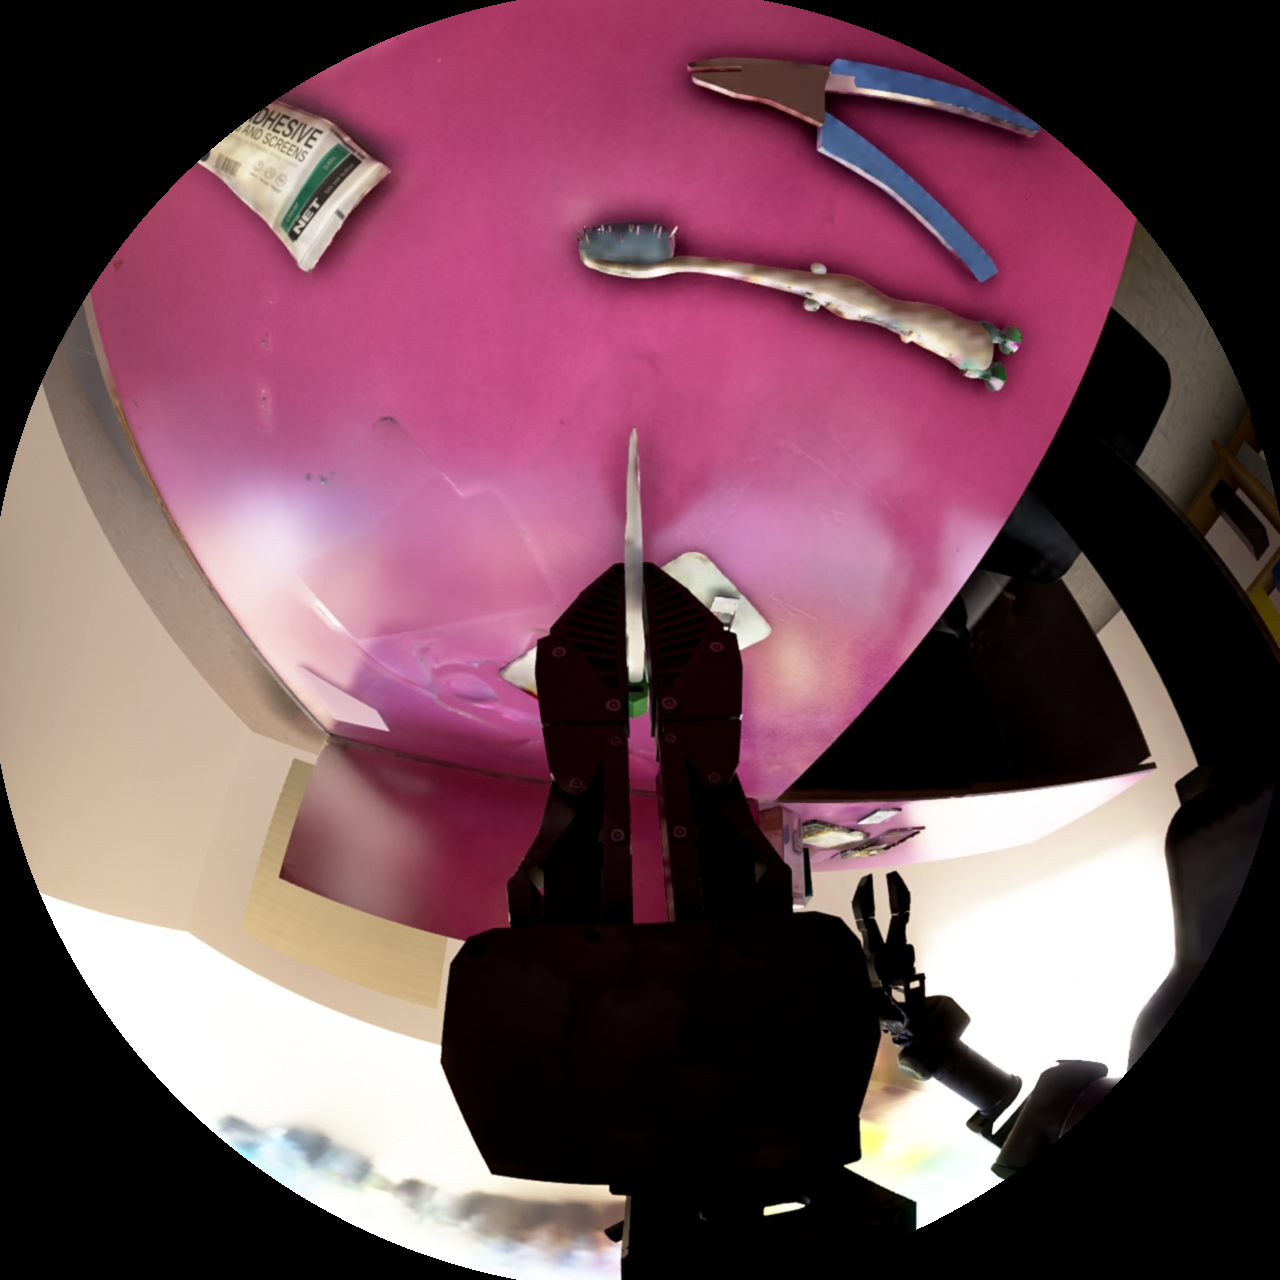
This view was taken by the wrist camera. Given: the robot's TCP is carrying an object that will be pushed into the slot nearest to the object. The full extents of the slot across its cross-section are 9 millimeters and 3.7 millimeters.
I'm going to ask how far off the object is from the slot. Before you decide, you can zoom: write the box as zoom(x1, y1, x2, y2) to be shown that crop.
zoom(570, 640, 670, 740)
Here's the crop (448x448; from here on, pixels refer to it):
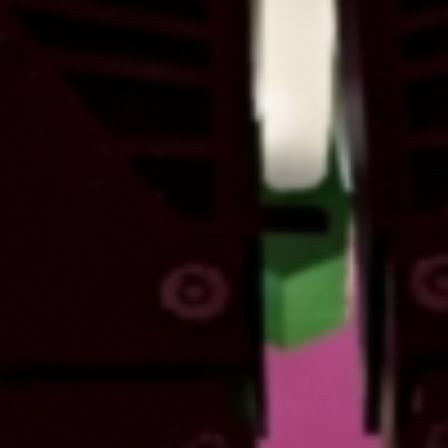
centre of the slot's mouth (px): (288,218)
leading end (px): (293,182)
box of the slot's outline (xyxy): [248, 203, 328, 233]
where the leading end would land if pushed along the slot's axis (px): (293,189)
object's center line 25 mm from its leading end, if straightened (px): (292,50)

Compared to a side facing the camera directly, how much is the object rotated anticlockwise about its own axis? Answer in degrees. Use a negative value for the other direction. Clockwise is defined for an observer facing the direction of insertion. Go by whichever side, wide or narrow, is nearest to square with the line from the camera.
4

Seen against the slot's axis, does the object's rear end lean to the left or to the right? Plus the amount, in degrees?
0 deg

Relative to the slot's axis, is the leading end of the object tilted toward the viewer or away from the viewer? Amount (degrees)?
0 deg

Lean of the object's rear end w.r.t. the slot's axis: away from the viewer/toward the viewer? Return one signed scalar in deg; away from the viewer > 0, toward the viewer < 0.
0

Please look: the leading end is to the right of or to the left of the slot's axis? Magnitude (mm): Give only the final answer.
right, 0.6 mm

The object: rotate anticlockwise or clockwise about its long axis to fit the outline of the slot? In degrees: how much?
clockwise, 8 deg

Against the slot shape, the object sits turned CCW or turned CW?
CCW

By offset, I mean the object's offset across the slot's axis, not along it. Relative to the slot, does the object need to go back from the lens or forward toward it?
Forward toward the lens, 4.1 mm.

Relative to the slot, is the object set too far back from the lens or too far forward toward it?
Too far back from the lens, 4.1 mm.
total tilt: 0 deg
